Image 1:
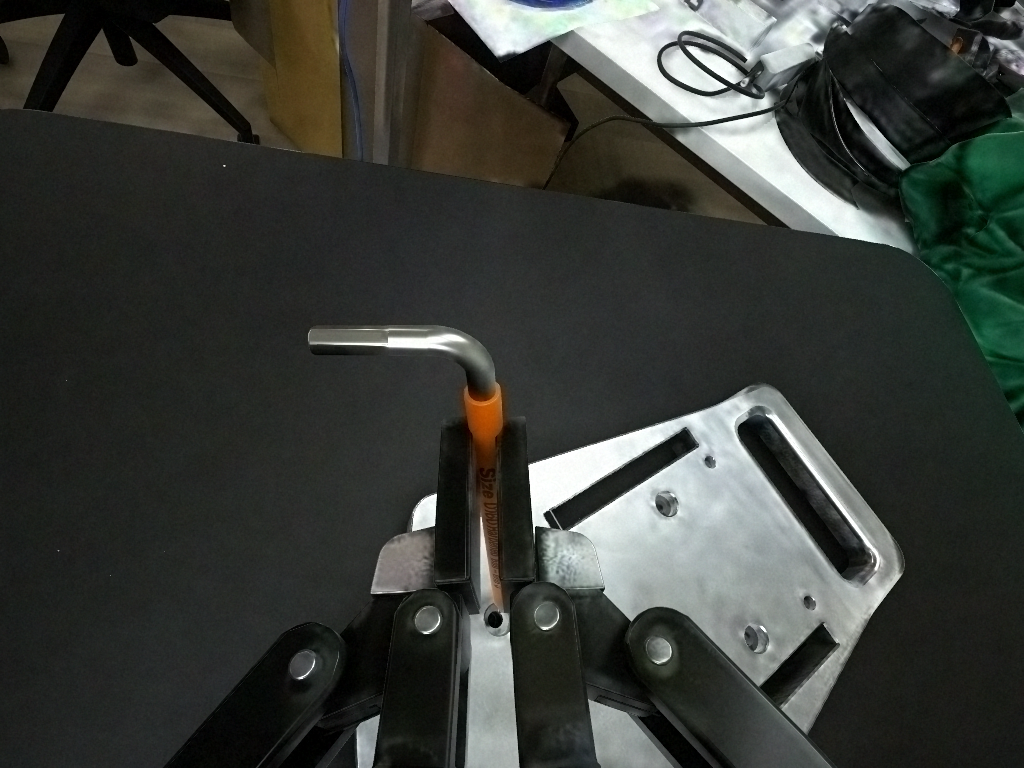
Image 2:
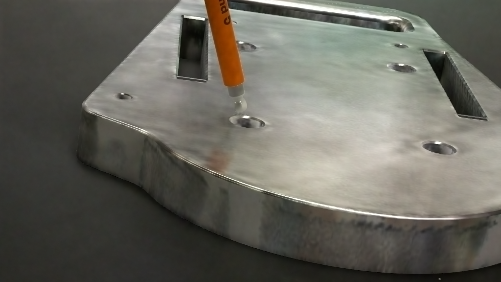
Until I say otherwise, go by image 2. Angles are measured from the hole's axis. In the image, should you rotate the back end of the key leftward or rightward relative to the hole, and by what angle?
Rightward, 19.8°
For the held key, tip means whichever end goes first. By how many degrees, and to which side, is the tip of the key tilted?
19.8° to the right
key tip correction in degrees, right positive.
-19.8
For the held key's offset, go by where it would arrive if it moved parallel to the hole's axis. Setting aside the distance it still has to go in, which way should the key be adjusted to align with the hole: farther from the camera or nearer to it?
Nearer
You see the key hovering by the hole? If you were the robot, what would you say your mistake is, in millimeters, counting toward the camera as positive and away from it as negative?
-3.1 mm
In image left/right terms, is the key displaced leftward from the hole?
Yes
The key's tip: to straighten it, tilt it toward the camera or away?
Toward, by 7.9°.
